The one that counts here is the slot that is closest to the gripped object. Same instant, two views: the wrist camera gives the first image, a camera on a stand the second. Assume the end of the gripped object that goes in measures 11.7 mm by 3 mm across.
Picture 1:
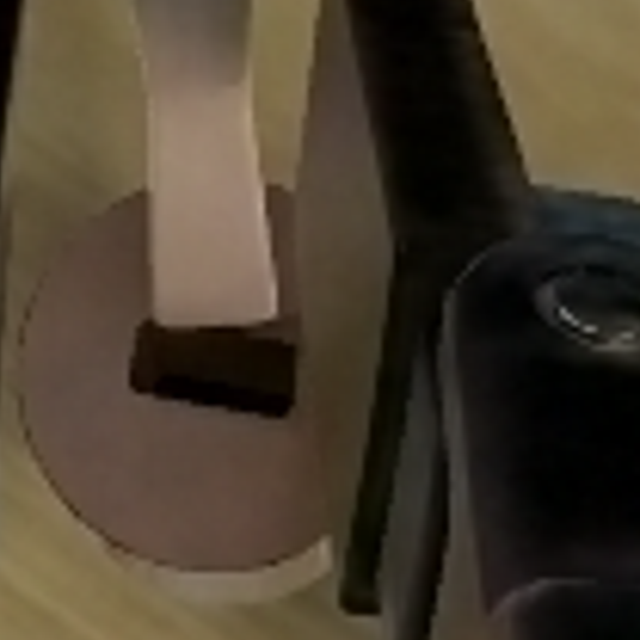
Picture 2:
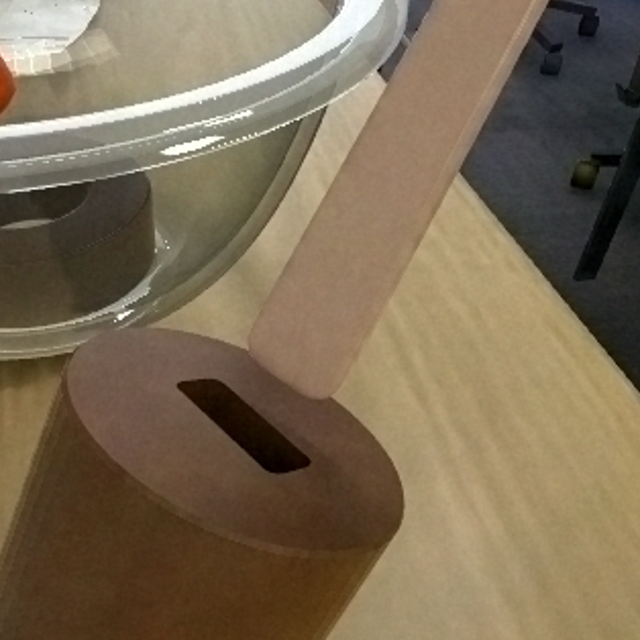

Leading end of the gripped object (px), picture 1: [215, 312]
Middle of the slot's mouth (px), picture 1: [214, 368]
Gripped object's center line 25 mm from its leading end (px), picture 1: [209, 239]
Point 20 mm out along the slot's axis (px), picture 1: [207, 330]
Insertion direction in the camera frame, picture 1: [0.08, 0.31, 0.95]
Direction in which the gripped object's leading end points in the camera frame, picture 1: [0.07, 0.36, 0.93]
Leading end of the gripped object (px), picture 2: [284, 379]
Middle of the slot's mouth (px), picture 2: [242, 422]
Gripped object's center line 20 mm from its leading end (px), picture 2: [377, 209]
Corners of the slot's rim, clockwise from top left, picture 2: [171, 382], [217, 377], [316, 464], [272, 476]
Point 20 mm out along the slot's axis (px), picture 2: [326, 253]
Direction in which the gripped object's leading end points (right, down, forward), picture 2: [-0.42, 0.81, 0.41]
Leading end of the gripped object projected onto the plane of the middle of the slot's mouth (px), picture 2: [266, 415]
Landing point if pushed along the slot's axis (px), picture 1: [216, 321]
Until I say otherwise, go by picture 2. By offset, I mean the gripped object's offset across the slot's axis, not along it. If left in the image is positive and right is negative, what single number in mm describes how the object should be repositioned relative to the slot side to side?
+1.9 mm
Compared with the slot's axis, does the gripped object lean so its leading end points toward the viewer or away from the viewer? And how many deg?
3° toward
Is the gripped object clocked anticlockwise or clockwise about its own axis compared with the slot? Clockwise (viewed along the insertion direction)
Anticlockwise
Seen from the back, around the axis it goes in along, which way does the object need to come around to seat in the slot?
Clockwise
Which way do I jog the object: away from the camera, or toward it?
toward
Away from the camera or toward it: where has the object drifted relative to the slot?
Away from it
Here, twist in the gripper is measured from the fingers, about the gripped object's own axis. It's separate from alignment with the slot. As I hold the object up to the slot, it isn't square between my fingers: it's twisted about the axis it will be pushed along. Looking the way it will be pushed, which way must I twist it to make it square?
Clockwise
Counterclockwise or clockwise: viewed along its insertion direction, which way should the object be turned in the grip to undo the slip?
It should be turned clockwise in the grip.
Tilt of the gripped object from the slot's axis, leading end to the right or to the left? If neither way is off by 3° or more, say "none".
none
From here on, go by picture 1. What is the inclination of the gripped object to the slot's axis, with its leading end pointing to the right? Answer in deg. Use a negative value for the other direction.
-1
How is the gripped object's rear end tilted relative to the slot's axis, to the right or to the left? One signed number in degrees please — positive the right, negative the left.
1
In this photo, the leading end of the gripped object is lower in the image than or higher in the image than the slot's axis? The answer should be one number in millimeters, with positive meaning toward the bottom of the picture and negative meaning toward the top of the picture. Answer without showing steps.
-4.5
